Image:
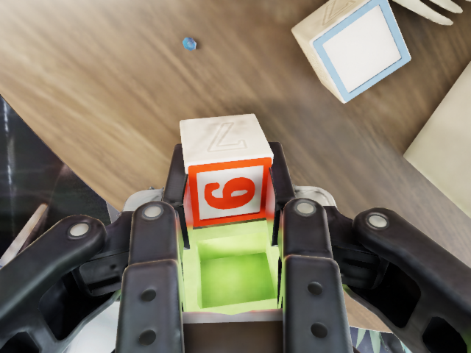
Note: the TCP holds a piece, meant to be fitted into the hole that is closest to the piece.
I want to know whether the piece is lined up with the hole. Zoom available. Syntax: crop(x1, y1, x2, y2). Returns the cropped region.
crop(110, 83, 380, 353)
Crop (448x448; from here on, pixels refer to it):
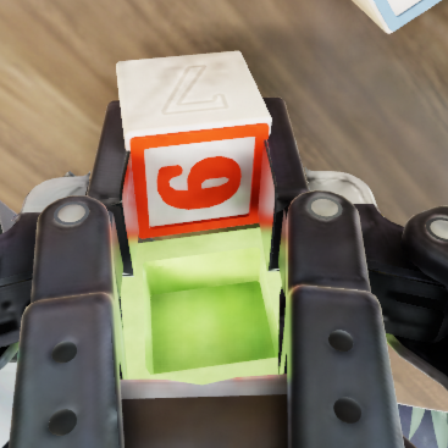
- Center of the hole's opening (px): (207, 305)
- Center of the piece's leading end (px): (190, 190)
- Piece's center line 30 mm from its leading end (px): (187, 89)
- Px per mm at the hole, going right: 4.1
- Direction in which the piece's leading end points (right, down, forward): [0.00, 0.78, 0.63]
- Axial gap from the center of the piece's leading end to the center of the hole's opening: 18.7 mm
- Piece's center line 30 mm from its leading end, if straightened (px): (178, 94)
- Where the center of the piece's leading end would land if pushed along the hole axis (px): (195, 236)
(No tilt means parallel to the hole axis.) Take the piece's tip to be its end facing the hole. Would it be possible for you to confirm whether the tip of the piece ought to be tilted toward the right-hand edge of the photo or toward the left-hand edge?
It ought to be tilted toward the right-hand edge.
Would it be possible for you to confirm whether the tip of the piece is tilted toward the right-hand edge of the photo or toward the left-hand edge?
It is tilted toward the left-hand edge.
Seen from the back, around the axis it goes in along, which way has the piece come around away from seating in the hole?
Counterclockwise
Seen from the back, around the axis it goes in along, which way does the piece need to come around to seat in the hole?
Clockwise
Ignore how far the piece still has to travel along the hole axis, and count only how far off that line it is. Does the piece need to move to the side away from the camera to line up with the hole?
No
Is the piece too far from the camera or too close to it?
Too far from the camera, by 21.8 mm.
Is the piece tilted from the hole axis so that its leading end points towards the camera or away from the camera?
Towards
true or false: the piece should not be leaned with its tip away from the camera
false
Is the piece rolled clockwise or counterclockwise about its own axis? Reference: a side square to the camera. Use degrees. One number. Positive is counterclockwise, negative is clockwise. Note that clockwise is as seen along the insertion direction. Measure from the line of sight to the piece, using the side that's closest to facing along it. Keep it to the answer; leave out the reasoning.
8
